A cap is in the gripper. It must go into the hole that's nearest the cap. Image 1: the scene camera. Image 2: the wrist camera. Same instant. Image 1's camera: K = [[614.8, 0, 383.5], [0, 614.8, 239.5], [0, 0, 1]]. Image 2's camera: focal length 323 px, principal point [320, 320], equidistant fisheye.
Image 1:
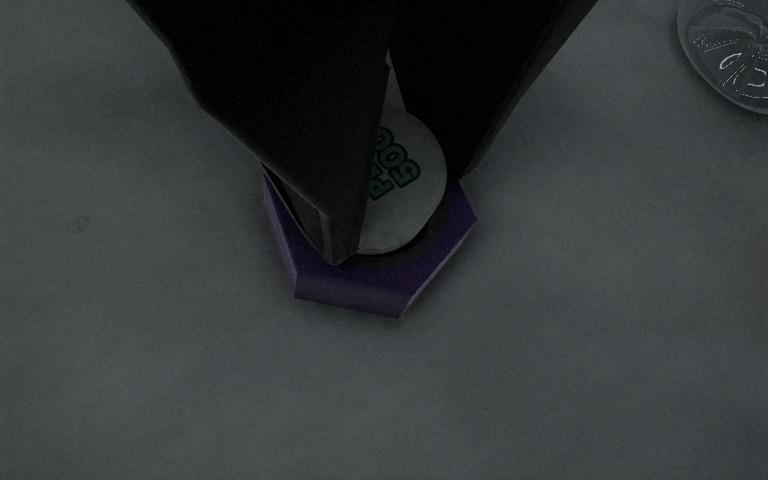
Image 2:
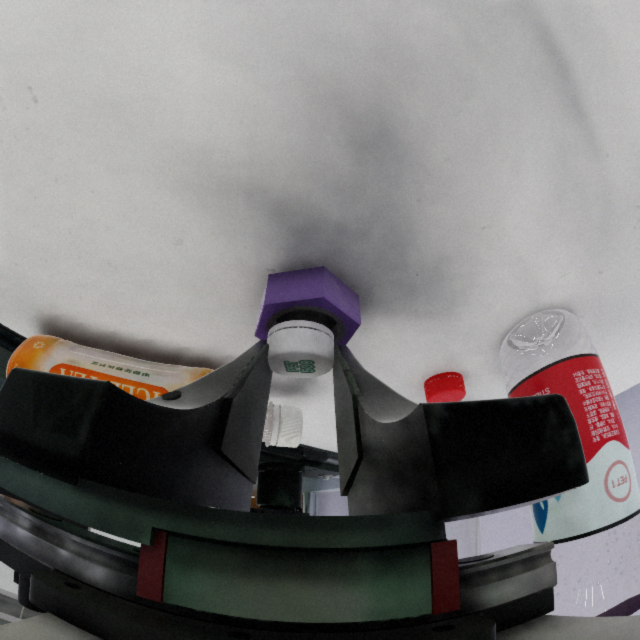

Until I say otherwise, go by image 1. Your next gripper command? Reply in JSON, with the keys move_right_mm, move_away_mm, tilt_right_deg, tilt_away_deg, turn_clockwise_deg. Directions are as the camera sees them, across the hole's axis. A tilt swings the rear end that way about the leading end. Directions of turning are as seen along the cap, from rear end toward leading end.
{"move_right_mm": 1.6, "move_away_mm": 1.4, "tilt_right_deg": -5, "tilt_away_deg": 4, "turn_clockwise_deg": 0}
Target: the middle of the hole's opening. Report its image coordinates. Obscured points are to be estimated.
[372, 195]
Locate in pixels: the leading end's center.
[366, 191]
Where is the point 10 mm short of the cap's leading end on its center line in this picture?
[375, 172]
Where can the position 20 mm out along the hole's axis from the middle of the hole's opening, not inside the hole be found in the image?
[385, 149]
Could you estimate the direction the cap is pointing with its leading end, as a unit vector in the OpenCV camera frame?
[-0.22, 0.32, 0.92]
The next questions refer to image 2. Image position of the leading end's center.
[300, 337]
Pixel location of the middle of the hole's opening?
[305, 331]
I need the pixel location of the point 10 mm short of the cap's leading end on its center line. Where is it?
[299, 357]
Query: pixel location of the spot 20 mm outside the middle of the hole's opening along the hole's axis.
[304, 369]
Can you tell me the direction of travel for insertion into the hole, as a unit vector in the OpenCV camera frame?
[0.01, -0.79, 0.61]
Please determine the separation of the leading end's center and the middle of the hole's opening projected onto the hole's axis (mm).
3.7 mm
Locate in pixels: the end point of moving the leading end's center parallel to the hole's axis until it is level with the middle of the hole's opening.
[301, 330]
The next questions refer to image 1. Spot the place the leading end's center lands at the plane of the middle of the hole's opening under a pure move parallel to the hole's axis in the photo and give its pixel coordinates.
[363, 199]
